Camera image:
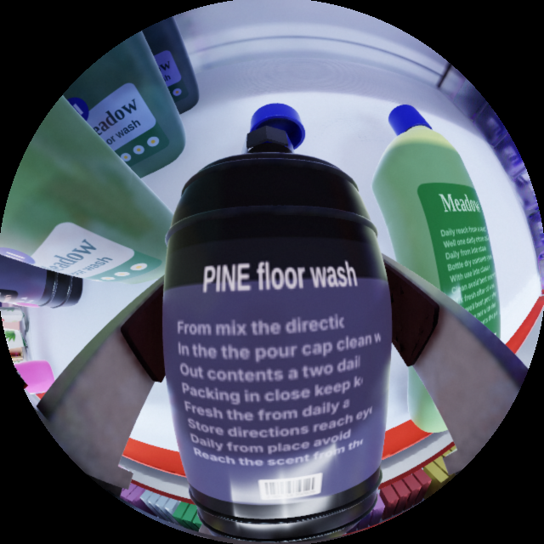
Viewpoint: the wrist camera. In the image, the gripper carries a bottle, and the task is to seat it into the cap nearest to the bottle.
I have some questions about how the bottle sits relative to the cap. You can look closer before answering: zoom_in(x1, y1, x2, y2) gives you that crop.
zoom_in(180, 100, 430, 350)
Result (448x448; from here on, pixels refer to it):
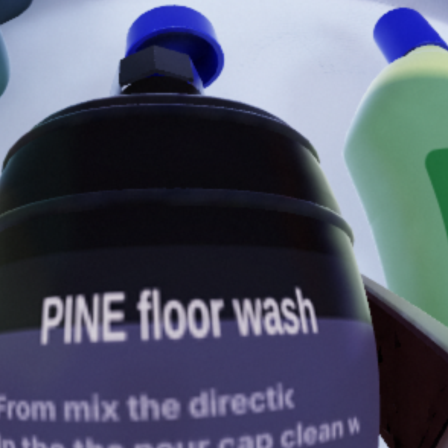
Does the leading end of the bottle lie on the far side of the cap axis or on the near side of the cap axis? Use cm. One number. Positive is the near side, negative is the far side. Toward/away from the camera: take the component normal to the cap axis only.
0.26
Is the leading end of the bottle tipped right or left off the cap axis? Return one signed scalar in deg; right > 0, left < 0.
0
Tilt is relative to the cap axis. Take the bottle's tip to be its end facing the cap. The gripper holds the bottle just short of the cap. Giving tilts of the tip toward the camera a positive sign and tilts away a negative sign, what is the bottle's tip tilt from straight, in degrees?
-9°
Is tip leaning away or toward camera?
away
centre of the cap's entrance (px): (174, 65)
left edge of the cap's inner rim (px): (130, 70)
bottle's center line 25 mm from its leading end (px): (159, 135)
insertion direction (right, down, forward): [-0.06, -0.99, 0.15]
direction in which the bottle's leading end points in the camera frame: [-0.05, -0.95, 0.31]
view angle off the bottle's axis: 34°
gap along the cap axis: 1.08 cm
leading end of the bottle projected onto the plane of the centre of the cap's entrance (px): (154, 61)
